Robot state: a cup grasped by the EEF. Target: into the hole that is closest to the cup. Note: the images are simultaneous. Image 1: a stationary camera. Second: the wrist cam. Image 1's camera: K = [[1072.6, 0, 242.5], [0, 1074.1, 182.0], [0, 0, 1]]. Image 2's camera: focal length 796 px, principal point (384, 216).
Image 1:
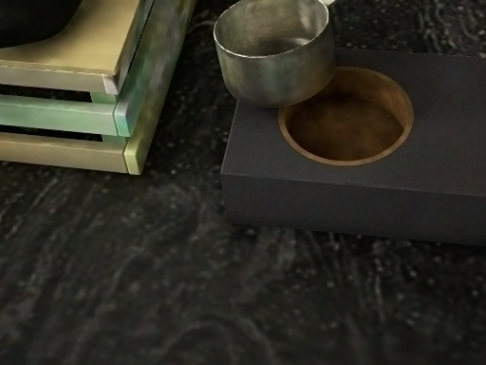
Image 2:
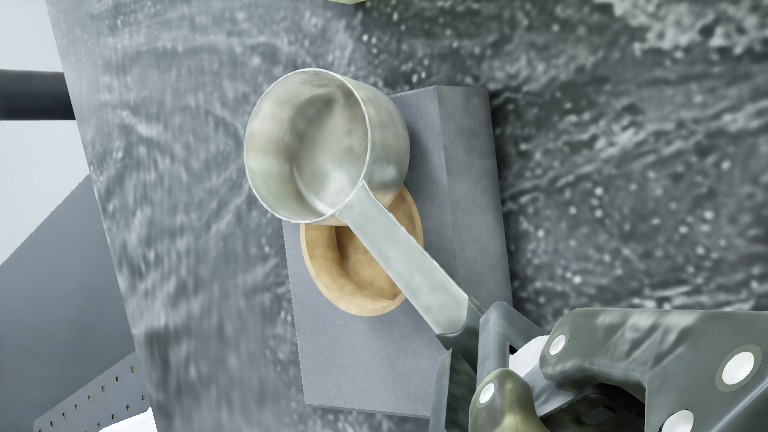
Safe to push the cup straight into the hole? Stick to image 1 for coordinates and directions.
Not yet. Tilt the cup's rear end 6.3 degrees right and 9.3 degrees towards the camera, pivoting on its leading end. Move the cup 23.5 mm right and 12.5 mm towards the camera. Then push it straight in.
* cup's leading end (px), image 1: (280, 76)
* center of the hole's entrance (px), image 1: (345, 114)
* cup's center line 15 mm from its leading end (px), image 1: (274, 43)
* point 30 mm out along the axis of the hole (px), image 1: (345, 55)
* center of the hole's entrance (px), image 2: (357, 237)
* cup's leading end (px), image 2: (351, 155)
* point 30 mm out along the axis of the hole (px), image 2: (290, 250)
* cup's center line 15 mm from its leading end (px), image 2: (322, 149)
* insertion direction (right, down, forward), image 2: [0.61, -0.10, 0.78]
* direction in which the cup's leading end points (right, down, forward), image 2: [0.51, 0.04, 0.86]
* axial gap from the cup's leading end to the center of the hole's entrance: 8.6 mm
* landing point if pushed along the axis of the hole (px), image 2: (369, 154)
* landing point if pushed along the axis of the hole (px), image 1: (282, 92)
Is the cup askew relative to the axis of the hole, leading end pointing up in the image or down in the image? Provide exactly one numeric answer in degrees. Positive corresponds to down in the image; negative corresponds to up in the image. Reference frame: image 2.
+7.6
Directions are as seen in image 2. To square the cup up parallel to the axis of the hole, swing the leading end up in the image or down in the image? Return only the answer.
up
